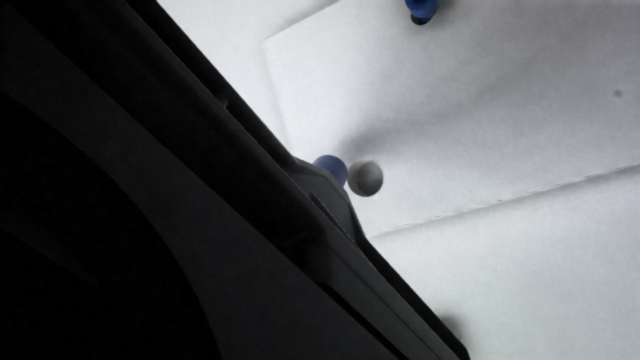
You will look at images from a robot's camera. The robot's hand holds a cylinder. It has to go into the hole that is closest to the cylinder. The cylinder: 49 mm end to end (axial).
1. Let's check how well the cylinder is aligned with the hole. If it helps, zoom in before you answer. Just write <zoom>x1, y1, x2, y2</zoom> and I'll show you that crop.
<zoom>300, 80, 430, 210</zoom>
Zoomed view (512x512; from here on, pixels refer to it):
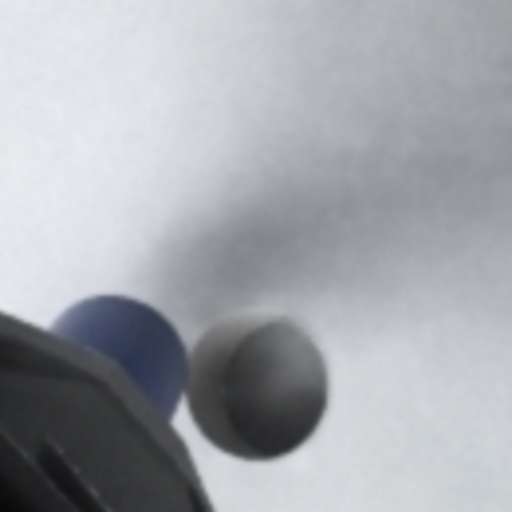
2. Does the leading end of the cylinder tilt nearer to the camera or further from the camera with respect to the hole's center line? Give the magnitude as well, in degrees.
13° further
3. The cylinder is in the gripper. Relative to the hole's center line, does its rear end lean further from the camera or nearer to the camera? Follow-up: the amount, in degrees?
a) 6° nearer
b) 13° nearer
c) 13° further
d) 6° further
b
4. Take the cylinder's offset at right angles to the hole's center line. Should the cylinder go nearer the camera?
Yes
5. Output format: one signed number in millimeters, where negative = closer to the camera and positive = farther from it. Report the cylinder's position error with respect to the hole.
11.2
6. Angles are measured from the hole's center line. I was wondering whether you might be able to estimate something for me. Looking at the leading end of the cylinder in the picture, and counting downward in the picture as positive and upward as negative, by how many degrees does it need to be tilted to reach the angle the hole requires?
+18°
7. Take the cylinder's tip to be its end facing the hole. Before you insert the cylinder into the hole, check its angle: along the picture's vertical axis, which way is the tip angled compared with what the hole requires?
Up
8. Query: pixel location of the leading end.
[113, 364]
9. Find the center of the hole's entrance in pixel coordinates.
[255, 384]
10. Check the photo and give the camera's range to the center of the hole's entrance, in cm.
17.2 cm
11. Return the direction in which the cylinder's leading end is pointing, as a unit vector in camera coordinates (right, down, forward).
[0.20, -0.30, 0.93]
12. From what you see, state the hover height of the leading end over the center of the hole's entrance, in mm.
14.6
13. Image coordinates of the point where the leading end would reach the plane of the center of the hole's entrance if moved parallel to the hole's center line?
[161, 369]
